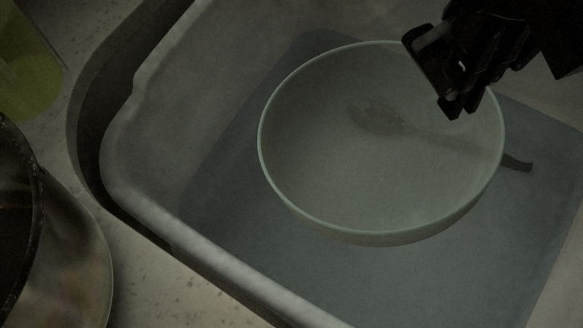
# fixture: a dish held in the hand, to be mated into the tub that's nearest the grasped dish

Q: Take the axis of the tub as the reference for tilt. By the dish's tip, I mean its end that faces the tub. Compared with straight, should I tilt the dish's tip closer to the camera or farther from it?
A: Farther from the camera.

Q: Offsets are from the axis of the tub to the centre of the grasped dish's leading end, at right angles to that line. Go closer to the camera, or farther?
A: Farther.

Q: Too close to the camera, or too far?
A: Too close.

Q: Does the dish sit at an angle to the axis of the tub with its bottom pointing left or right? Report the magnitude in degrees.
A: 3 degrees right

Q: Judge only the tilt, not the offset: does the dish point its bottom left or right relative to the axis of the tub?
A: right

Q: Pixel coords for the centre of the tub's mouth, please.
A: (380, 175)

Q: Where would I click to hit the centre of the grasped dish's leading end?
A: (379, 175)

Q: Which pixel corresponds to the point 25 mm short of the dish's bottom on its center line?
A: (378, 158)

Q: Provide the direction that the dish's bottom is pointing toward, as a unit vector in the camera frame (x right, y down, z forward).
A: [0.15, 0.57, 0.80]

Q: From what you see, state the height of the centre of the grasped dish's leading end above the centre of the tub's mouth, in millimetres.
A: 25.1

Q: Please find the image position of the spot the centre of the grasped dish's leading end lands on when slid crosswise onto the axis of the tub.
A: (381, 162)

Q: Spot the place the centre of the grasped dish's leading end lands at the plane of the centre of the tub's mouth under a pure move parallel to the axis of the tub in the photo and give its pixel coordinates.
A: (379, 188)

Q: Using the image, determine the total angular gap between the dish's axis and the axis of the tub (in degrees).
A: 8
